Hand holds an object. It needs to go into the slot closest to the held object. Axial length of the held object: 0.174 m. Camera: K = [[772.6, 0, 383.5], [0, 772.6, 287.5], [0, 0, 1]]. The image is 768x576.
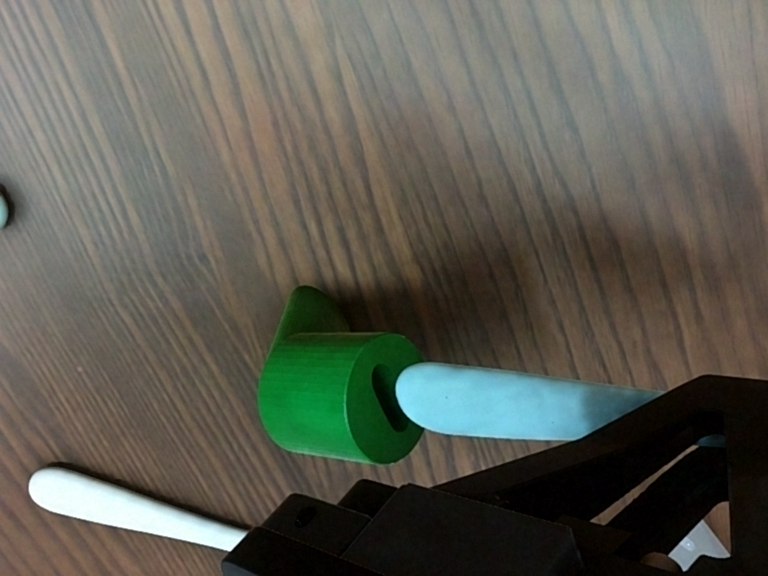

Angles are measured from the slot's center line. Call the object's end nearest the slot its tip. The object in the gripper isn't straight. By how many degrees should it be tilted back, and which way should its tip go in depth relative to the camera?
7°, tip away from the camera
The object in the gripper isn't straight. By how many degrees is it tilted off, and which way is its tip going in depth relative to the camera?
7°, tip toward the camera
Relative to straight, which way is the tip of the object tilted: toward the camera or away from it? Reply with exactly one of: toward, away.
toward
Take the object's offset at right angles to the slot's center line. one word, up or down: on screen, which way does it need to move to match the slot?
down
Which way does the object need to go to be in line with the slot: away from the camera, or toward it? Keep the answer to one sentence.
It needs to go away from the camera.
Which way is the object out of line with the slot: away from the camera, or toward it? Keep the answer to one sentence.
It is out of line toward the camera.
